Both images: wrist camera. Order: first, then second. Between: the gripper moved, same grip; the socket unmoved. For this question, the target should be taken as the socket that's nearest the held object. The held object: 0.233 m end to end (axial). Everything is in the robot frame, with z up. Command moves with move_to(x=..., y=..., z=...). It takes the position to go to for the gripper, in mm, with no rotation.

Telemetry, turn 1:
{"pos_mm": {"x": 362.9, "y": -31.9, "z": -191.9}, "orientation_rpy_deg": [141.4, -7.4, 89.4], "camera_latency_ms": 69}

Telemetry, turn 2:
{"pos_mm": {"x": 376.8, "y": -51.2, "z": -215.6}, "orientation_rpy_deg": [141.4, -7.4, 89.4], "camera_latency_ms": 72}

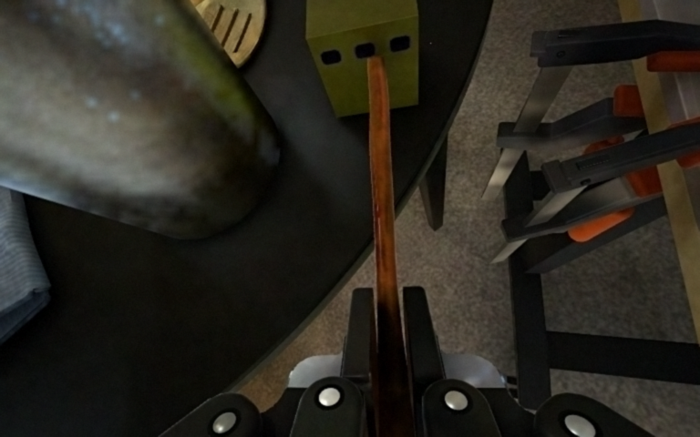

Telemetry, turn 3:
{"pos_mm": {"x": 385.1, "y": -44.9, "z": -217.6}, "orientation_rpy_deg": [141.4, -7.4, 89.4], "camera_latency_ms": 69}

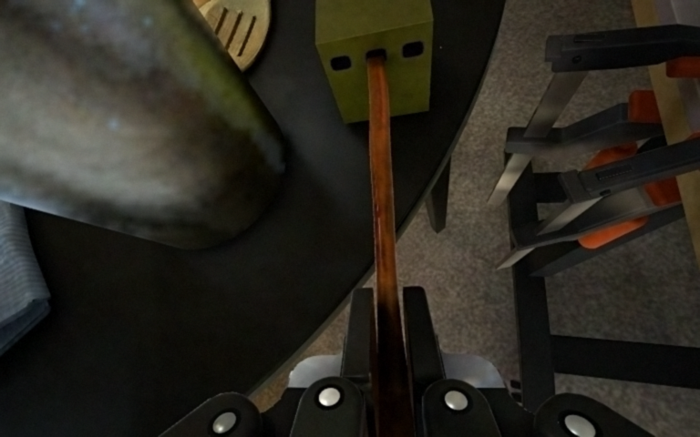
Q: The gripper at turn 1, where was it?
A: {"x": 362.9, "y": -31.9, "z": -191.9}

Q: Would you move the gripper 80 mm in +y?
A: move_to(x=385.1, y=35.1, z=-217.6)
